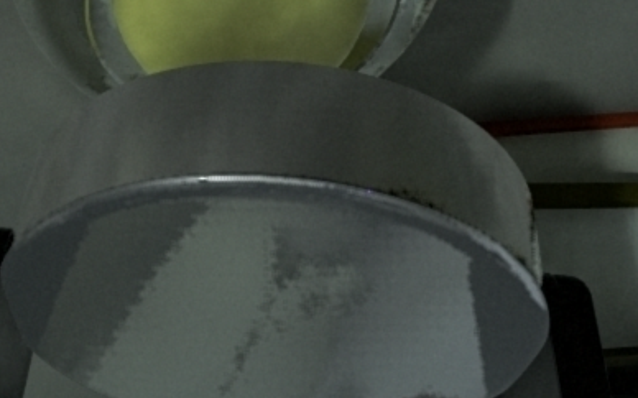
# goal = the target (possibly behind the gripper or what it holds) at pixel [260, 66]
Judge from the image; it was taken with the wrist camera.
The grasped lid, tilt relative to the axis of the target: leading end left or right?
right
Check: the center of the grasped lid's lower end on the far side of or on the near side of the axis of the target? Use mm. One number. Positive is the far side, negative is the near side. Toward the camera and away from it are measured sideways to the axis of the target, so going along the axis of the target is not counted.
+1.6
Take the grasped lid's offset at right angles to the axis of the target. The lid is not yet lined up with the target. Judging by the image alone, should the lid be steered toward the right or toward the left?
Toward the right
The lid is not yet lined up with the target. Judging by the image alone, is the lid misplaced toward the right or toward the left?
Toward the left
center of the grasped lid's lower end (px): (278, 238)
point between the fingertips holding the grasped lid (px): (274, 243)
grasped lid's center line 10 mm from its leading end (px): (272, 307)
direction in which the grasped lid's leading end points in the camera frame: [0.07, -0.80, 0.60]
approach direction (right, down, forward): [-0.17, -0.78, 0.60]
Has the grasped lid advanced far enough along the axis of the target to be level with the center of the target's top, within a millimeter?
no
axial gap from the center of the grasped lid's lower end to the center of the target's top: 29.4 mm
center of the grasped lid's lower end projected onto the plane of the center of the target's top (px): (243, 78)
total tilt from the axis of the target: 14.3 degrees
